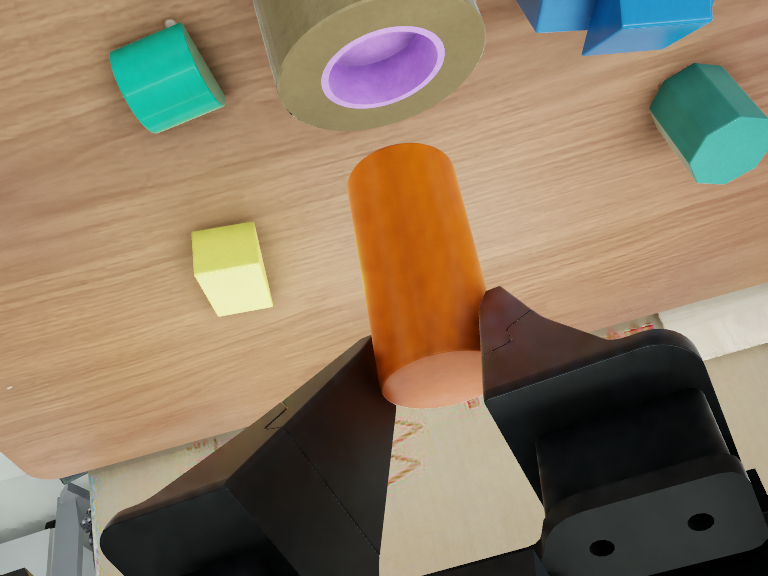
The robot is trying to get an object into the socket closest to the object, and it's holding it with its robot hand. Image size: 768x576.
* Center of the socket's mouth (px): (383, 70)
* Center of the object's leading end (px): (400, 180)
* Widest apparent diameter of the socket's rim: 114 px
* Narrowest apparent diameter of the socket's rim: 65 px
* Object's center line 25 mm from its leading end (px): (417, 255)
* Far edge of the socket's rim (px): (392, 99)
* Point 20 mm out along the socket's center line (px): (402, 127)
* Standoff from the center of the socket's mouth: 41 mm
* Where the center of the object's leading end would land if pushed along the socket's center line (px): (360, 55)
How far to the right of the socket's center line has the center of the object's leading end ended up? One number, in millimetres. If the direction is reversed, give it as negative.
-5
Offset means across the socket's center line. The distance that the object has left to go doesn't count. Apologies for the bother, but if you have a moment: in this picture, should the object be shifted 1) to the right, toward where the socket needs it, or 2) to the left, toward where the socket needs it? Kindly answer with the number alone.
1
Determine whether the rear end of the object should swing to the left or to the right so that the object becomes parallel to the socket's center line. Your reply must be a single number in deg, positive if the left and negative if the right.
-4.1
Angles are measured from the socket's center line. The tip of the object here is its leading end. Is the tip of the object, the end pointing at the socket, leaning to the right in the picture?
Yes
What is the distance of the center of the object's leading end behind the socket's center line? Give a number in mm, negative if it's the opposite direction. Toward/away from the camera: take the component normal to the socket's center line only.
-11
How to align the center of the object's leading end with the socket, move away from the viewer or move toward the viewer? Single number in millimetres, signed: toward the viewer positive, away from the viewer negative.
-11
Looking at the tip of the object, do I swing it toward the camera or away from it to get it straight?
Toward
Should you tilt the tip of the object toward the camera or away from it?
toward
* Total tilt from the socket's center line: 14.9°
